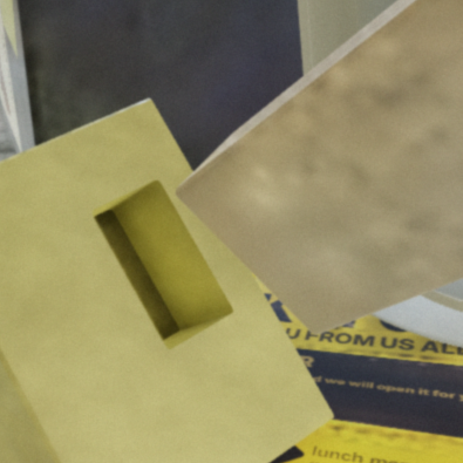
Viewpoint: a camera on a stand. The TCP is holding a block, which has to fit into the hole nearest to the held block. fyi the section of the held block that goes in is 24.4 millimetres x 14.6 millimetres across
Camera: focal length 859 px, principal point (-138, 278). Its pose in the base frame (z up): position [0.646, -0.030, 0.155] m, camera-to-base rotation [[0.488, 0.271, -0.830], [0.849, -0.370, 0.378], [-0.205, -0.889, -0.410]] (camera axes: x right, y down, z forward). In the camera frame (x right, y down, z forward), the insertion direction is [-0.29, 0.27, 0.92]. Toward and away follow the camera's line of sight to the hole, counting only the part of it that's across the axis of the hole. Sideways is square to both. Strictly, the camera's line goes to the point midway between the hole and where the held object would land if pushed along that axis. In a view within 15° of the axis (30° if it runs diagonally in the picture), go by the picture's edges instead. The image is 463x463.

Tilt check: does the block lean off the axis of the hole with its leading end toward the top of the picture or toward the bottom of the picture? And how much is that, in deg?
5 degrees down
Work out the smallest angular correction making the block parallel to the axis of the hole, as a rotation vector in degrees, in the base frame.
[-2, 5, 2]
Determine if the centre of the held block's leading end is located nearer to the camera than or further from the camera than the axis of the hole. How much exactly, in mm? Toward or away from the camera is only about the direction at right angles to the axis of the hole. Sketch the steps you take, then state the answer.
Leading end at (271, 230), hole at (163, 262)
Gap along the axis ≈ 30.2 mm
Pushed straight in, it lands at (133, 292)
Its miss has a component of 40.5 px nearer to the camera
Scale that way ≈ 5.07 px/mm
Offset = 40.5 / 5.07 = 8.0 mm
=> 8.0 mm nearer
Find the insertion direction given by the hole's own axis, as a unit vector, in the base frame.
[-0.83, 0.00, -0.56]
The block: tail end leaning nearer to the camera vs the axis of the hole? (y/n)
yes
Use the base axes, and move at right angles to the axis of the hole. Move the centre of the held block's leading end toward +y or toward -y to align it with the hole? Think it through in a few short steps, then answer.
Move toward the bottom of the picture ≈ -2.4 mm, along [0.56, -0.03, -0.83]
Move further from the camera ≈ 8.0 mm, along [0.02, 1.00, -0.03]
y: -2.4 × -0.03 + 8.0 × 1.0 = 8.1 mm
=> +y
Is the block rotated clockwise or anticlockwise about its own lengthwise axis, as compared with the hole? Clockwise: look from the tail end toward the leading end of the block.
anticlockwise
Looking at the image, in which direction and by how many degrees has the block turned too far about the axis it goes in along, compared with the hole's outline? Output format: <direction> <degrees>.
counterclockwise 14
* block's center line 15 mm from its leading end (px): (359, 179)
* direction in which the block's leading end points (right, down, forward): [-0.21, 0.33, 0.92]
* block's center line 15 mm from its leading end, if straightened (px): (370, 186)
